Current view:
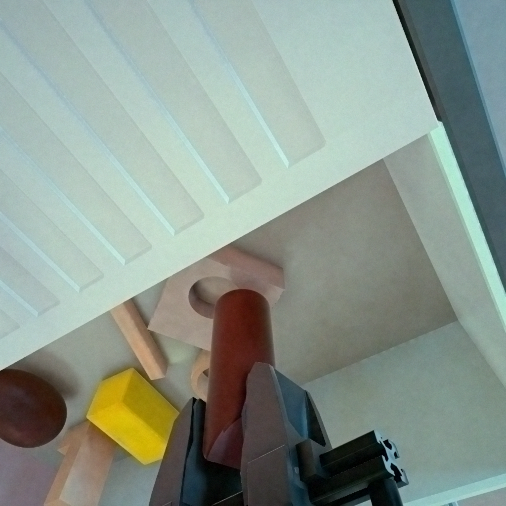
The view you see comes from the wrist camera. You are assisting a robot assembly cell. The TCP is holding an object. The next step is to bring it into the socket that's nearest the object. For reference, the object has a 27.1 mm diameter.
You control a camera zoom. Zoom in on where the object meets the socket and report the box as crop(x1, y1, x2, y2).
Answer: crop(60, 216, 350, 506)
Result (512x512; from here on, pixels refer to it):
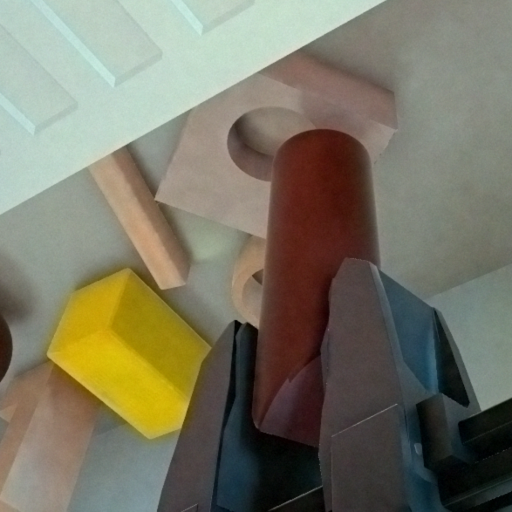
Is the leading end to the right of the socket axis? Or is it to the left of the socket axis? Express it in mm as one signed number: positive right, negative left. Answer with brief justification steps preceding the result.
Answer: Leading end at (322, 165), socket at (274, 145)
Gap along the axis ≈ 18.7 mm
Pushed straight in, it lands at (323, 126)
Its miss has a component of 47.5 px right
Scale that way ≈ 3.35 px/mm
Offset = 47.5 / 3.35 = 14.2 mm
Answer: 14.2
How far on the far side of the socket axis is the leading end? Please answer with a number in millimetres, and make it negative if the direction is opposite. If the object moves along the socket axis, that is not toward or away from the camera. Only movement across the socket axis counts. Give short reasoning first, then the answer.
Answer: Leading end at (322, 165), socket at (274, 145)
Gap along the axis ≈ 18.7 mm
Pushed straight in, it lands at (323, 126)
Its miss has a component of 23.8 px to the near side
Scale that way ≈ 2.7 px/mm
Offset = 23.8 / 2.7 = 8.8 mm
Answer: -8.8
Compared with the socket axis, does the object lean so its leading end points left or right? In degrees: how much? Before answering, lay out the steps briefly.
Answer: Leading end at (322, 165)
50 mm back along its center line: (323, 326)
If it were straight, that would be at (315, 316)
The difference has a component of 8.6 px right
At about 4.73 px/mm, that's 8.6 / 4.73 = 1.8 mm
Its tail end leans asin(1.8 / 50) = 2° that way, so its leading end points left
Answer: 2 degrees left
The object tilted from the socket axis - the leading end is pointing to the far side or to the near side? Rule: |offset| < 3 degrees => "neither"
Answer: Near side
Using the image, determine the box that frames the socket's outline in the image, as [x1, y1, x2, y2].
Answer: [227, 106, 321, 182]
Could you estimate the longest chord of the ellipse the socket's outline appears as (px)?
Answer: 95
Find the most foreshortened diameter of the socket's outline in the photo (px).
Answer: 75
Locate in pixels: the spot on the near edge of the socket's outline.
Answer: (277, 106)
